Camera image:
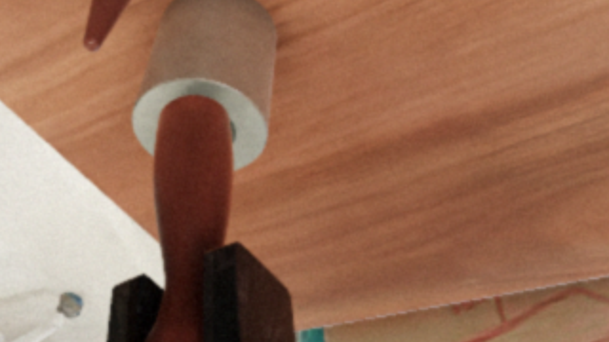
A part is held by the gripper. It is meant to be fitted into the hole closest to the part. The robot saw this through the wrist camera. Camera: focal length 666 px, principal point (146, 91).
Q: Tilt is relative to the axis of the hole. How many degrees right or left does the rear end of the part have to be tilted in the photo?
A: 7.7° left.

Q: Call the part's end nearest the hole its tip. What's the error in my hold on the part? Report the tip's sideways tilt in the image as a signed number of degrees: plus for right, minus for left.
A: -7.7°

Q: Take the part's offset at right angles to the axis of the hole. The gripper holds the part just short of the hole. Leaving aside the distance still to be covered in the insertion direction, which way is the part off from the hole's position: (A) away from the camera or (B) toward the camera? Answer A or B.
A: B

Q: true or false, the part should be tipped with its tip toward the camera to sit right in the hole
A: true
